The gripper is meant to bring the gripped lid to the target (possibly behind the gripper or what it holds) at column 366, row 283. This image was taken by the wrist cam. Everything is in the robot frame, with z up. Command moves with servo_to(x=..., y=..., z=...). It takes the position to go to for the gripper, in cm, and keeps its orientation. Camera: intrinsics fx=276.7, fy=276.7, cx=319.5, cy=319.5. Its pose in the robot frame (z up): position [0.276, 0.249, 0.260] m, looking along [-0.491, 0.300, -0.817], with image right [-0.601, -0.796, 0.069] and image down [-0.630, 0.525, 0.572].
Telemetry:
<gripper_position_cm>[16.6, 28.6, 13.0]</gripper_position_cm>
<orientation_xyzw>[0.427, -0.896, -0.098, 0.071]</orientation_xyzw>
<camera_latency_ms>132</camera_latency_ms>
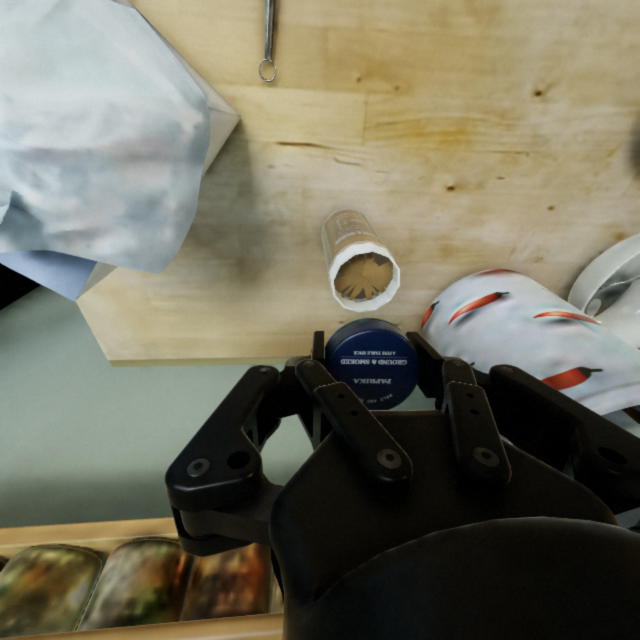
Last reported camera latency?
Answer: 132 ms
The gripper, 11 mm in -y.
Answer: servo_to(x=16.6, y=27.5, z=13.0)
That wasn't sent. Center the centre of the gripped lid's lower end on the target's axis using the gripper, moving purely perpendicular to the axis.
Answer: servo_to(x=18.4, y=26.5, z=13.0)
